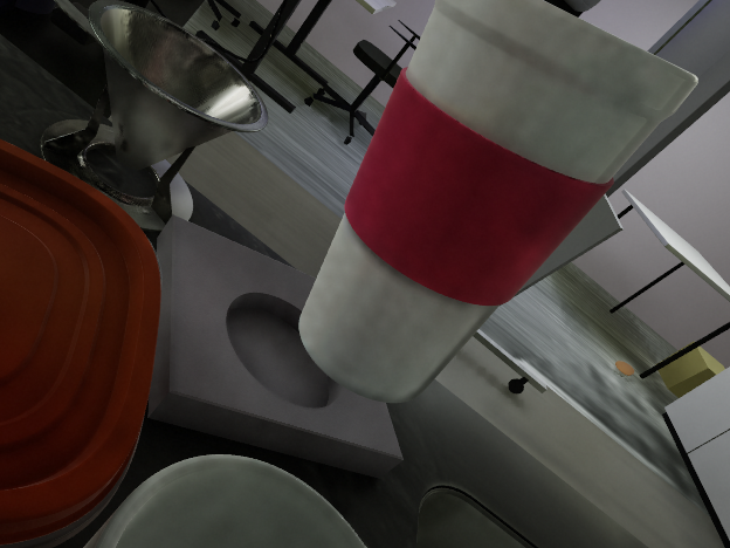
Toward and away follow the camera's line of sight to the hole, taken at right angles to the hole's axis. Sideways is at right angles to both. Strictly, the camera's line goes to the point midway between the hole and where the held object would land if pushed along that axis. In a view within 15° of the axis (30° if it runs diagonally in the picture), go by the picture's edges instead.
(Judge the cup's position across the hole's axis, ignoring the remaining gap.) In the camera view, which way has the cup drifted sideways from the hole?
To the right
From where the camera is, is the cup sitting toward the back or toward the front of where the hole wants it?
front
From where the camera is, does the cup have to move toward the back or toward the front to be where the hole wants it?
back
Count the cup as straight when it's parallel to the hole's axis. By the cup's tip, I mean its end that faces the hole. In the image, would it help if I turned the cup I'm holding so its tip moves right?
No
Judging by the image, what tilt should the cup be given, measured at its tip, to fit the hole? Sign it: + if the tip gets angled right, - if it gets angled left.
-12°
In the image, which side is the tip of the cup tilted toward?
Right
